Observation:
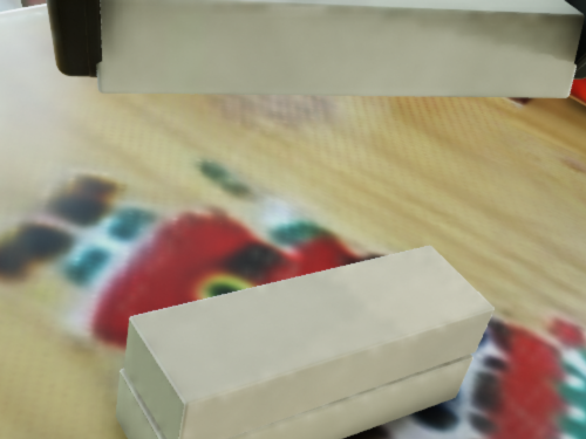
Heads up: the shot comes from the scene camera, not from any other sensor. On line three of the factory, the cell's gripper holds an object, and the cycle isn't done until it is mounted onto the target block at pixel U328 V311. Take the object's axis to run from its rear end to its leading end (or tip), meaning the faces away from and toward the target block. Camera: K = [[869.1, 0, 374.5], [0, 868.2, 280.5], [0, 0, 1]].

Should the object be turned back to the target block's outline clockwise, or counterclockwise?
counterclockwise
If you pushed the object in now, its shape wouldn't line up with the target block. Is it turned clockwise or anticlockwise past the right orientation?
It's turned clockwise past it.
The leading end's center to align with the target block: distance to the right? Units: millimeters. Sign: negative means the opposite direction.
+10.3
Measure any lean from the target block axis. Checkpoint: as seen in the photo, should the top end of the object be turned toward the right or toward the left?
right
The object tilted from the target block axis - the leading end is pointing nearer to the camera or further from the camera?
Nearer
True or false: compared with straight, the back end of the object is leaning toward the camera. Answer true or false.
false
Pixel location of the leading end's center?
(334, 68)
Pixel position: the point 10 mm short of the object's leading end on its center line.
(340, 7)
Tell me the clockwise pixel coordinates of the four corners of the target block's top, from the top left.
(125, 314), (431, 242), (498, 308), (185, 407)
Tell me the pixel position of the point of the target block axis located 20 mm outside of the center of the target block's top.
(351, 233)
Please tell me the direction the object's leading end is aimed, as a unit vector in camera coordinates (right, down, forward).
[-0.11, 0.83, 0.55]
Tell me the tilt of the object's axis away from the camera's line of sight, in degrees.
70 degrees
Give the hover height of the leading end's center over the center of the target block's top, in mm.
51.7 mm
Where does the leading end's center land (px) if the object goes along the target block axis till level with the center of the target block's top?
(278, 300)
